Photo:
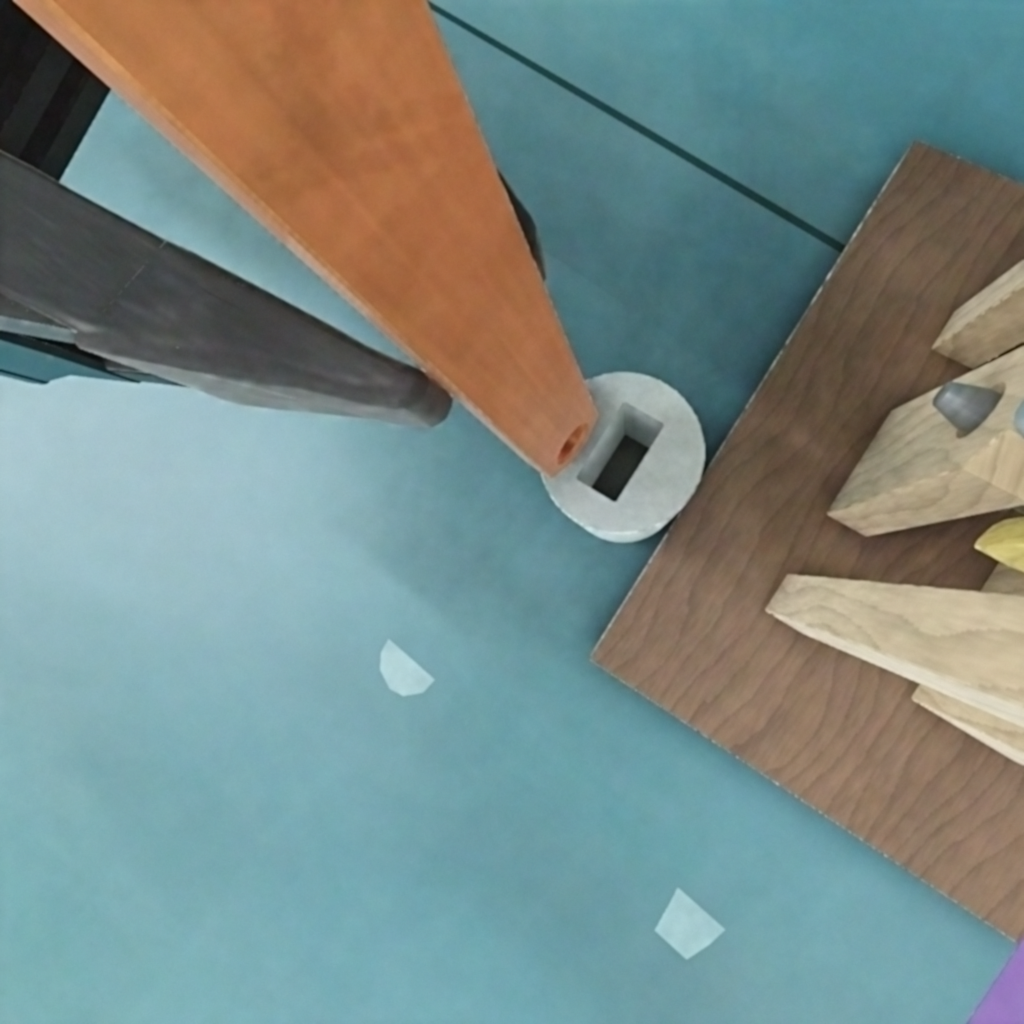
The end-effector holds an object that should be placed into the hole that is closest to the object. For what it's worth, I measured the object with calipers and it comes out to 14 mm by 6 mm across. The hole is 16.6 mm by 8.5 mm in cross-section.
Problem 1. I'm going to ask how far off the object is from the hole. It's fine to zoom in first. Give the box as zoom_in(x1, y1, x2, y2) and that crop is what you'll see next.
zoom_in(410, 310, 720, 620)
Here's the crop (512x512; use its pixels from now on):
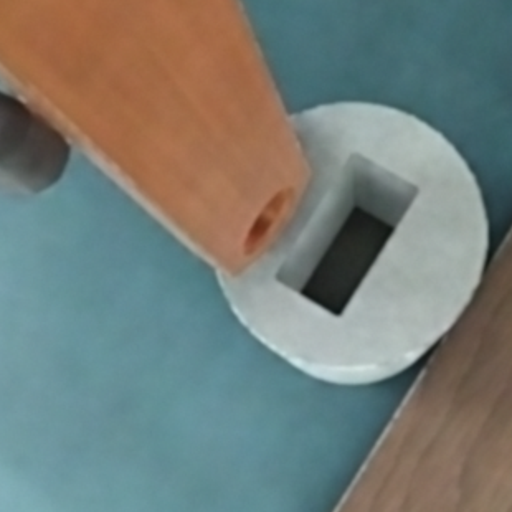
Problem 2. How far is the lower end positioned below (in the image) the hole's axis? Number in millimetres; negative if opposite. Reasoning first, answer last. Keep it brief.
Lower end at (256, 220), hole at (346, 234)
Gap along the axis ≈ 0.5 mm
Pushed straight in, it lands at (257, 221)
Its miss has a component of 15.8 px toward the top of the picture
Scale that way ≈ 8.99 px/mm
Offset = 15.8 / 8.99 = 1.8 mm
=> -1.8
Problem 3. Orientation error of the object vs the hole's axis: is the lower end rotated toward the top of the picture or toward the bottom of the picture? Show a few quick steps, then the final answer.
Lower end at (256, 220)
50 mm back along its center line: (125, 35)
If it were straight, that would be at (175, 71)
The difference has a component of 40.4 px toward the top of the picture
At about 15.58 px/mm, that's 40.4 / 15.58 = 2.6 mm
Its top leans asin(2.6 / 50) = 3° that way, so its lower end points toward the bottom of the picture
=> down
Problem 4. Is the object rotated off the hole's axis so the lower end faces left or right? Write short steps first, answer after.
Lower end at (256, 220)
50 mm back along its center line: (125, 35)
If it were straight, that would be at (175, 71)
The difference has a component of 51.1 px left
At about 15.67 px/mm, that's 51.1 / 15.67 = 3.3 mm
Its top leans asin(3.3 / 50) = 4° that way, so its lower end points right
=> right
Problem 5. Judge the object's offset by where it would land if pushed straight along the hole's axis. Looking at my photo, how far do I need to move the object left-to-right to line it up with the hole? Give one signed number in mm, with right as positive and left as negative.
+9.7 mm
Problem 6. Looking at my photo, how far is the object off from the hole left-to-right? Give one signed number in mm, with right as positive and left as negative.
-9.7 mm
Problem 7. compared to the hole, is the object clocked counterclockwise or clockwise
clockwise
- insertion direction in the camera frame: [0.19, 0.08, 0.98]
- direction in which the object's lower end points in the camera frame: [0.25, 0.13, 0.96]
